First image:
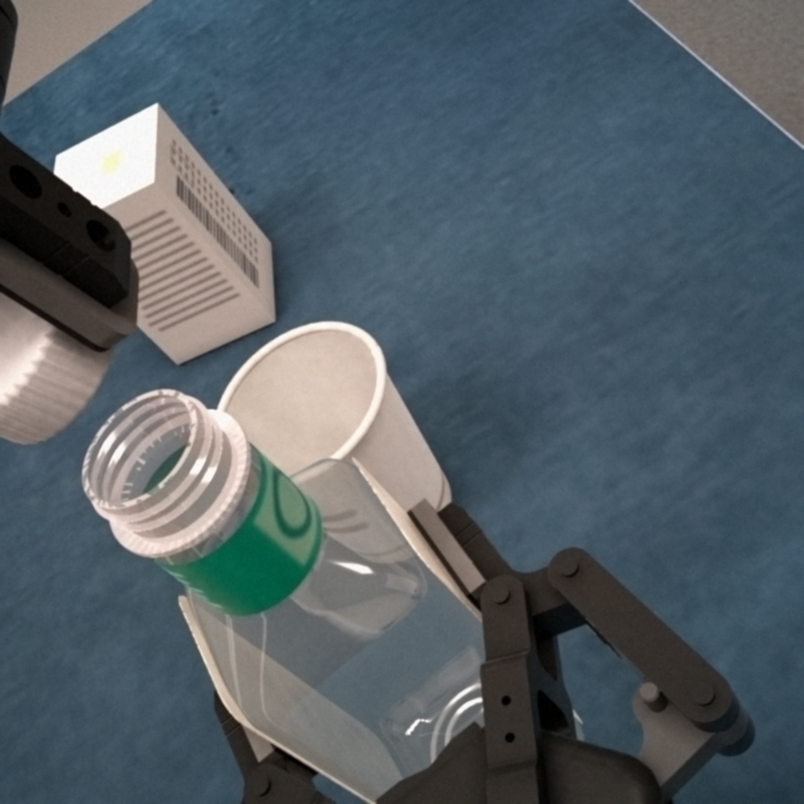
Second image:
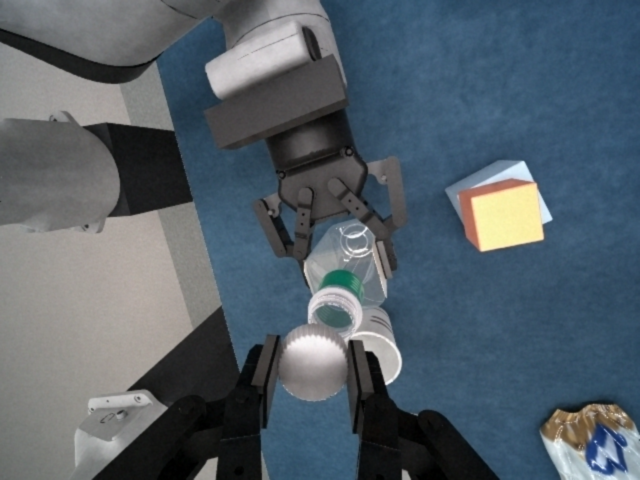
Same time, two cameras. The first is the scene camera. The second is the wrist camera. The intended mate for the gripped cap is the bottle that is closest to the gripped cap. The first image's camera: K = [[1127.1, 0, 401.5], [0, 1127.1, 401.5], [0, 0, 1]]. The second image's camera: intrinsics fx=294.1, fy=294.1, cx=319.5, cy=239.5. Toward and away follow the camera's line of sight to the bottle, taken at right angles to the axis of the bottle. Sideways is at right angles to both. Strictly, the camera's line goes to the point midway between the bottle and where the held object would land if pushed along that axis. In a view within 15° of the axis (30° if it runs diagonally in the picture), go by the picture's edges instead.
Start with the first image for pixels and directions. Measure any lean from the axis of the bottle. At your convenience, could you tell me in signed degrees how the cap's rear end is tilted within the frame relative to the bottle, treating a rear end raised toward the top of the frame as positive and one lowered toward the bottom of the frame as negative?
-14°

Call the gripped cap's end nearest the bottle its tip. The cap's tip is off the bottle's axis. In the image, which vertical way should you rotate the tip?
Down

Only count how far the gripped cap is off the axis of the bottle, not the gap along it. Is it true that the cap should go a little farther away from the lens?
Yes

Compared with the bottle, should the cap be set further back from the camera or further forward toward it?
Further back

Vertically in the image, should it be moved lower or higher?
Lower

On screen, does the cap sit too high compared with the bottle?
Yes

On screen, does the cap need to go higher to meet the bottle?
No
